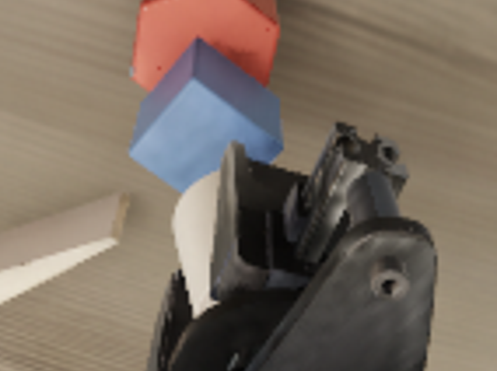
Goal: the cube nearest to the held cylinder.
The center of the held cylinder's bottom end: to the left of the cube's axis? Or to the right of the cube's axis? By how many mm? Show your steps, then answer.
Leading end at (237, 218), cube at (206, 152)
Gap along the axis ≈ 24.4 mm
Pushed straight on, it lands at (236, 163)
Its miss has a component of 30.8 px right
Scale that way ≈ 3.99 px/mm
Offset = 30.8 / 3.99 = 7.7 mm
Final answer: Right, 7.7 mm

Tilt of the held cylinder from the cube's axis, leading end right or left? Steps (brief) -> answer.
Leading end at (237, 218)
10 mm back along its center line: (247, 247)
If it were straight, that would be at (237, 244)
The difference has a component of 10.5 px right
At about 4.68 px/mm, that's 10.5 / 4.68 = 2.2 mm
Its rear end leans asin(2.2 / 10) = 13° that way, so its leading end points left
Final answer: Left

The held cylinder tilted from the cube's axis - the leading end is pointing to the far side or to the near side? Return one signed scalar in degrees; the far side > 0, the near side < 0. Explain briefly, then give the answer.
Leading end at (237, 218)
10 mm back along its center line: (247, 247)
If it were straight, that would be at (237, 244)
The difference has a component of 3.1 px to the far side
At about 3.72 px/mm, that's 3.1 / 3.72 = 0.8 mm
Its rear end leans asin(0.8 / 10) = 5° that way, so its leading end points to the near side
Final answer: -5

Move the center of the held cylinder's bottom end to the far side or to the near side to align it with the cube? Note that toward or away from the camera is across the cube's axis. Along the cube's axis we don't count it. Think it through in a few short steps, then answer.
Leading end at (237, 218), cube at (206, 152)
Gap along the axis ≈ 24.4 mm
Pushed straight on, it lands at (236, 163)
Its miss has a component of 9.5 px to the far side
Scale that way ≈ 3.44 px/mm
Offset = 9.5 / 3.44 = 2.8 mm
Final answer: Near side

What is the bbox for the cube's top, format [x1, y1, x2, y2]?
[123, 77, 289, 220]

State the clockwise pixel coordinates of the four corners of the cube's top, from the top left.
(193, 77), (289, 149), (217, 220), (123, 155)

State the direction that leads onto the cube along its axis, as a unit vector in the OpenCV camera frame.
[0.03, -0.41, 0.91]

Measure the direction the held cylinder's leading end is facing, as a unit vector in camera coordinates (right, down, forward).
[-0.19, -0.48, 0.86]

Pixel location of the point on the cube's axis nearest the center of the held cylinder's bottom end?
(202, 207)
